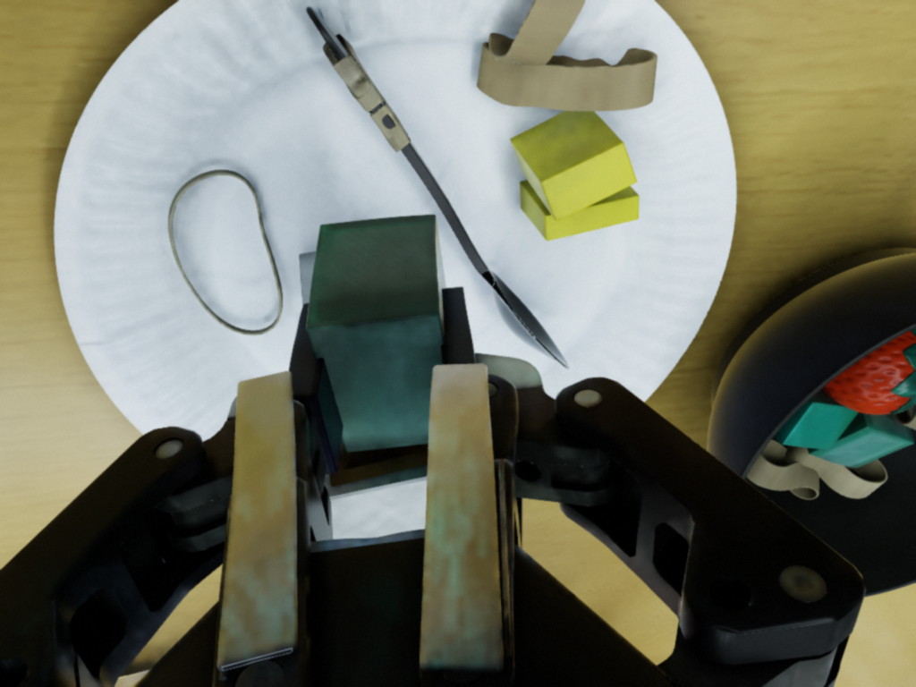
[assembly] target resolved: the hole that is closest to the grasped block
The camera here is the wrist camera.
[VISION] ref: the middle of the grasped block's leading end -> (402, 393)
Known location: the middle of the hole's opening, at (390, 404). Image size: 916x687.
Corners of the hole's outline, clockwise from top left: (330, 368), (432, 349), (459, 445), (341, 469)
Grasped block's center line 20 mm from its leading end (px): (389, 334)
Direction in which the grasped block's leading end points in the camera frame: [0.10, 0.74, 0.67]
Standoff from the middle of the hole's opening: 3.1 mm
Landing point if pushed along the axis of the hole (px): (404, 402)
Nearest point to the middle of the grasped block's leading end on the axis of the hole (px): (389, 395)
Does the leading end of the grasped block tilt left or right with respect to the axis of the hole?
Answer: Right
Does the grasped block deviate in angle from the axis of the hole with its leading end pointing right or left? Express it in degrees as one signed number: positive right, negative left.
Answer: +2
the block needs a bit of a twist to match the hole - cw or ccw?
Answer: ccw
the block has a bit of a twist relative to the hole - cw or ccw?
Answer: cw
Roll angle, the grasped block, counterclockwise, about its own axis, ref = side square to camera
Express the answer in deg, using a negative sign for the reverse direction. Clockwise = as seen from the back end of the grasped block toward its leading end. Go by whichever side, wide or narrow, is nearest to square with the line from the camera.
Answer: -10
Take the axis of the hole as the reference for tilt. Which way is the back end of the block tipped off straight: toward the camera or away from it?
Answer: The back end is tipped toward the camera.
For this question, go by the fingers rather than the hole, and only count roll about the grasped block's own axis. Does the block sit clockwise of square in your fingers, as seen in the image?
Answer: Yes
